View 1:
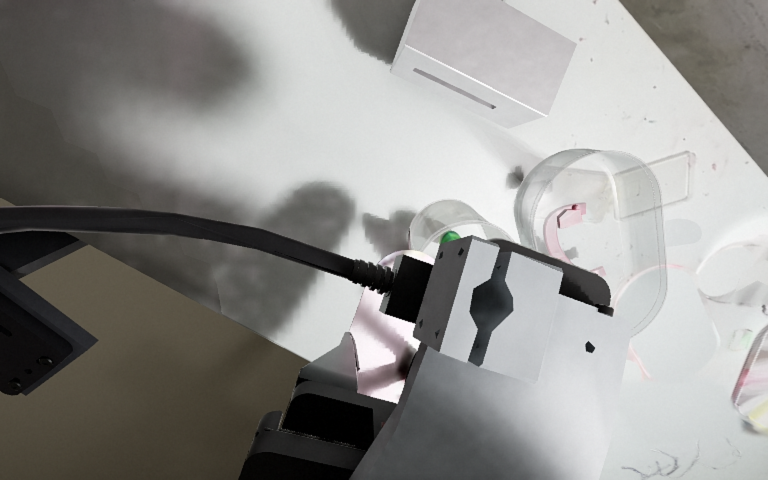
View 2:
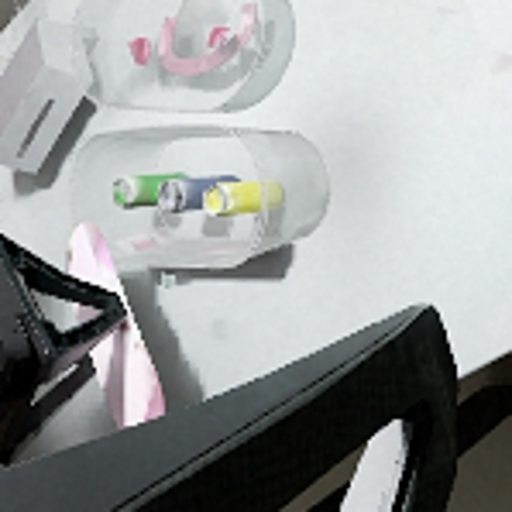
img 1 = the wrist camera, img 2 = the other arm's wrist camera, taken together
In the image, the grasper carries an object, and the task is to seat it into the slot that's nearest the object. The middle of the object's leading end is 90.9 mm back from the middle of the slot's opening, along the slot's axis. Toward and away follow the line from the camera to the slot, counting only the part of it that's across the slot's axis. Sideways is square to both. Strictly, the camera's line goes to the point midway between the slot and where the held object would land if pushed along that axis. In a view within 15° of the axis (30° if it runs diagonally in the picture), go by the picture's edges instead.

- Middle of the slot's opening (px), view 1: (455, 89)
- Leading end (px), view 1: (421, 251)
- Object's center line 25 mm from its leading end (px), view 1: (406, 292)
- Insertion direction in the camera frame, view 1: [0.35, -0.93, -0.08]
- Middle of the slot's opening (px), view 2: (34, 128)
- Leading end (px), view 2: (74, 232)
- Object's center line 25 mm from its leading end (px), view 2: (86, 269)
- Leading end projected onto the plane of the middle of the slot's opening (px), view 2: (41, 110)
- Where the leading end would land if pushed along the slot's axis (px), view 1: (480, 99)
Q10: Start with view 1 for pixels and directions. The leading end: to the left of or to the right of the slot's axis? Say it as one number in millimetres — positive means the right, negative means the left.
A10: 14.9
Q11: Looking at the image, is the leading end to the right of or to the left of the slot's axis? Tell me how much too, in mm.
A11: 14.9 mm right
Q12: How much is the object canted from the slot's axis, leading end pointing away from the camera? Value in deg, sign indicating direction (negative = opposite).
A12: 1
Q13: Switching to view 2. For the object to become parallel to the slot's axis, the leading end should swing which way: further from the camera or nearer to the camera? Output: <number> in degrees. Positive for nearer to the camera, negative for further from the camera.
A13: 1
